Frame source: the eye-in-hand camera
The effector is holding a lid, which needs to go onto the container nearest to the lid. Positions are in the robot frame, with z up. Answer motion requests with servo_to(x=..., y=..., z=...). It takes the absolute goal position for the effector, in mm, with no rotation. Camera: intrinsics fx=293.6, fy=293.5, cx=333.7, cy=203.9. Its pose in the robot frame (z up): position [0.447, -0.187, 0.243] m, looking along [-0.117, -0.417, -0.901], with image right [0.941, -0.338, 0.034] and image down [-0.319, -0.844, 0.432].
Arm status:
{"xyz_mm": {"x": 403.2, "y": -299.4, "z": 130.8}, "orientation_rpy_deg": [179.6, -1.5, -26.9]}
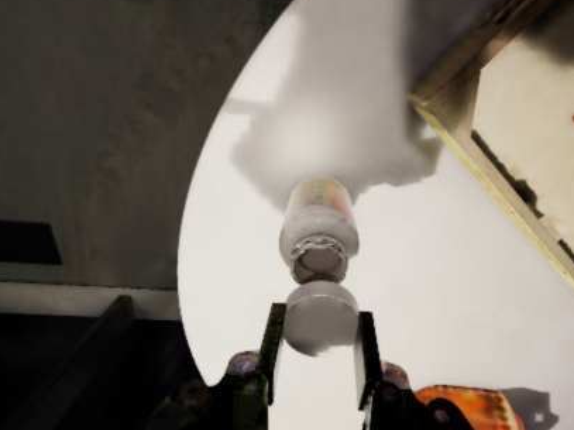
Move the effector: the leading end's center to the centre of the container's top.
servo_to(x=402.9, y=-295.4, z=100.4)
